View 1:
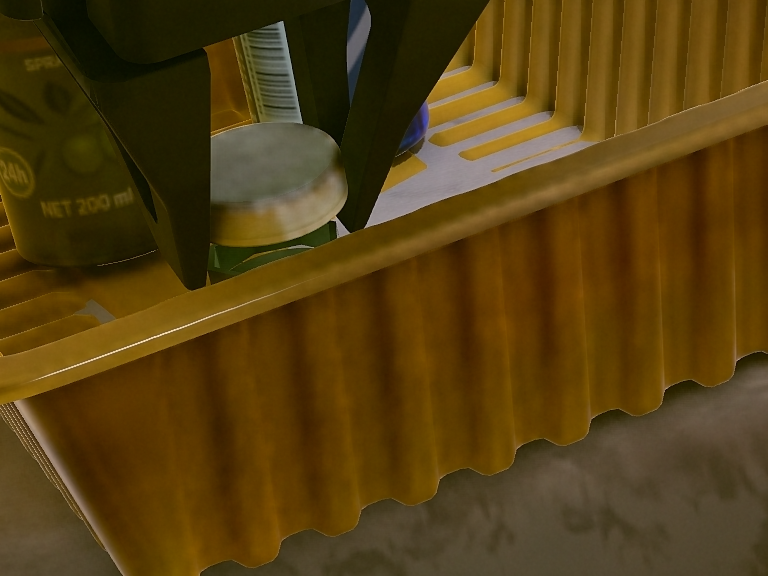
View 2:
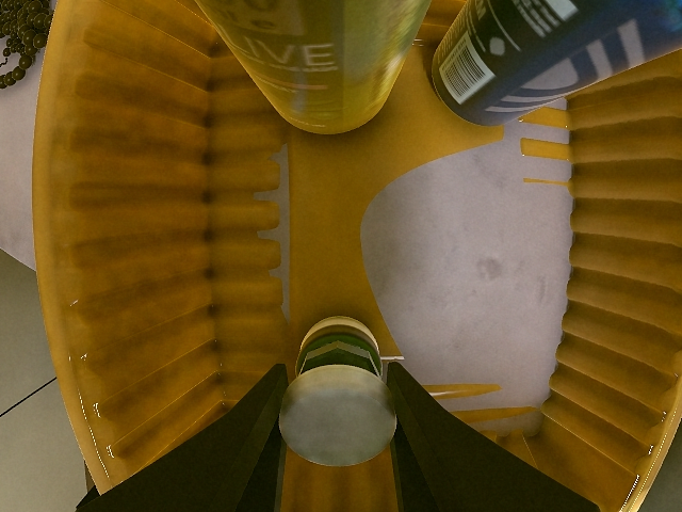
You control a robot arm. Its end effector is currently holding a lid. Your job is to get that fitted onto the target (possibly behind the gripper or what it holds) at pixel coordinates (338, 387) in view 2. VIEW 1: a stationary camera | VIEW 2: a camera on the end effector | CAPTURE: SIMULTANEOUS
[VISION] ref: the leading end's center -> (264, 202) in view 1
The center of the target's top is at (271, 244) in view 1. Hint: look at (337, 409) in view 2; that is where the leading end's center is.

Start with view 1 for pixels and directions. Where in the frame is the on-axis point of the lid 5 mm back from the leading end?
(260, 180)
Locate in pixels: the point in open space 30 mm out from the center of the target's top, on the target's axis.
(237, 101)
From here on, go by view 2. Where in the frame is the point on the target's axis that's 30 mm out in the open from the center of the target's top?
(338, 445)
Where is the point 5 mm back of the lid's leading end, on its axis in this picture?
(337, 421)
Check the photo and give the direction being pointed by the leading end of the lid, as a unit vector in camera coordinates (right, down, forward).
[0.00, -0.27, 0.96]
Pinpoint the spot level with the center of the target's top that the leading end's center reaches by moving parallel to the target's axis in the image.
(338, 393)
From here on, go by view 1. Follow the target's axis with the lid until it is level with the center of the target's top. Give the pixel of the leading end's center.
(275, 248)
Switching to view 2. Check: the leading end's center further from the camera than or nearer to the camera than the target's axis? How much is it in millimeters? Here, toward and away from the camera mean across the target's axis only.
Further, 2.3 mm
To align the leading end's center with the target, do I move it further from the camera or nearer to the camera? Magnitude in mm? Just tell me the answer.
Nearer, 2.3 mm
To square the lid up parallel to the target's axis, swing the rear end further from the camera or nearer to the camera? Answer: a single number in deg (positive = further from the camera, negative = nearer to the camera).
-9
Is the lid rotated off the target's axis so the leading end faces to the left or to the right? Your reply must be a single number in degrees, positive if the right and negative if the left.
0
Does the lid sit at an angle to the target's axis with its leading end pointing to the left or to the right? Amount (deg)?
0°
